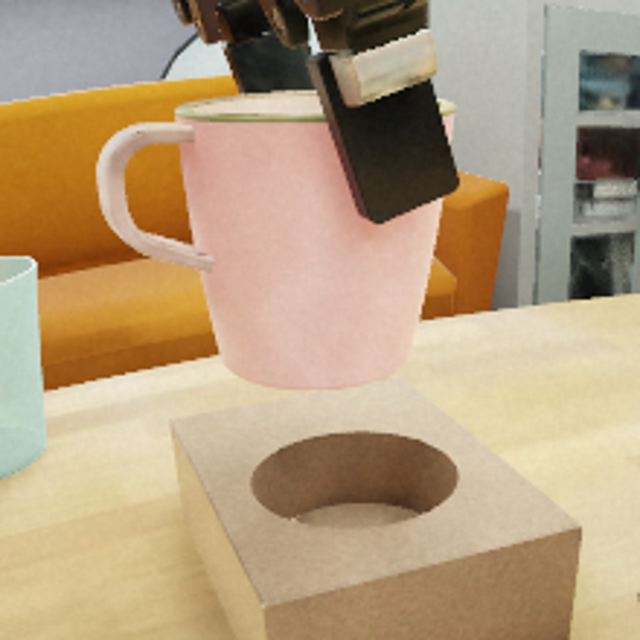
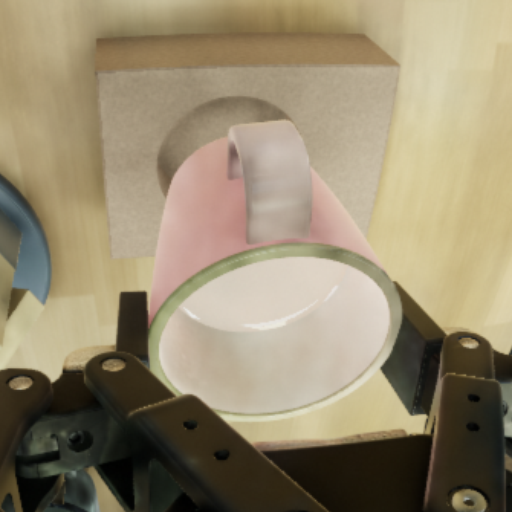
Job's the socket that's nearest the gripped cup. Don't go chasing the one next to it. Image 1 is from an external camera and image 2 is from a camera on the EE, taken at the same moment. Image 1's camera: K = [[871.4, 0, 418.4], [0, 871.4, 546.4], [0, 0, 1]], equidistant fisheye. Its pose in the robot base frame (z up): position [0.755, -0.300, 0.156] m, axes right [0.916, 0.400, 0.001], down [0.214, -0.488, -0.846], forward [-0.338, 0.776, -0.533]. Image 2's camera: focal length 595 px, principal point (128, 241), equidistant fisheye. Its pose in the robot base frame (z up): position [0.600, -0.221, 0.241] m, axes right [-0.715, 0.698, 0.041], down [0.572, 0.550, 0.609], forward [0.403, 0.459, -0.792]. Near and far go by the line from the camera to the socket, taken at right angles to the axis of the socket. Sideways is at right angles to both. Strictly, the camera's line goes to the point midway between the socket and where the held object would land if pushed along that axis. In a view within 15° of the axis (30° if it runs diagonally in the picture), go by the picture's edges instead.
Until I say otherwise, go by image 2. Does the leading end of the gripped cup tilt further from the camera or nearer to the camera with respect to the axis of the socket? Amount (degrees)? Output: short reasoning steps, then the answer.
Leading end at (241, 197)
50 mm back along its center line: (267, 303)
If it were straight, that would be at (276, 300)
The difference has a component of 0.2 px further from the camera
At about 2.57 px/mm, that's 0.2 / 2.57 = 0.1 mm
Its tail end leans asin(0.1 / 50) = 0° that way
So: 0°
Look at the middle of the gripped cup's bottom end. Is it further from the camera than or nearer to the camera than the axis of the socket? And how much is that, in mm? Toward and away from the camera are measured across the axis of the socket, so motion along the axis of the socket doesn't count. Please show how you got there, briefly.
Image 2: leading end at (241, 197), socket at (231, 165)
Image 1: leading end at (316, 355), socket at (354, 474)
Let g be the gap along the axis, d the offset away from image 2's camera, and s the offset to the right in image 2
s ≈ -0.8 mm
In image 2 it looks 11.2 mm out along the axis: 0.54 g + 0.84 d = 11.2
In image 1 it looks 31.7 mm out along the axis: 0.89 g + 0.3 d + 0.35 s = 31.7
Solving: g = 40.1 mm, d = -12.5 mm
So: nearer, 12.5 mm
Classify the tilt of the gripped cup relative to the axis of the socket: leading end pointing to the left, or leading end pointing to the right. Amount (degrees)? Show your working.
Leading end at (241, 197)
50 mm back along its center line: (267, 303)
If it were straight, that would be at (276, 300)
The difference has a component of 9.3 px to the left
At about 3.7 px/mm, that's 9.3 / 3.7 = 2.5 mm
Its tail end leans asin(2.5 / 50) = 3° that way, so its leading end points to the right
So: right, 3°
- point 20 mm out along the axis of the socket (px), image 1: (352, 411)
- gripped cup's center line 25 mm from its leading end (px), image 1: (315, 264)
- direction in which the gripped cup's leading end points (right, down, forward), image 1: [-0.04, 0.83, 0.56]
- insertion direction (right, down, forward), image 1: [0.00, 0.85, 0.53]
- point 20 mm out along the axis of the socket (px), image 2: (241, 192)
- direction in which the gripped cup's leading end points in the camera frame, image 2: [0.01, -0.63, 0.78]
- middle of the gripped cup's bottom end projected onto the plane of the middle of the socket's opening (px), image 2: (220, 141)
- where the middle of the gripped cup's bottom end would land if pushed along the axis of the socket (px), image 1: (323, 490)
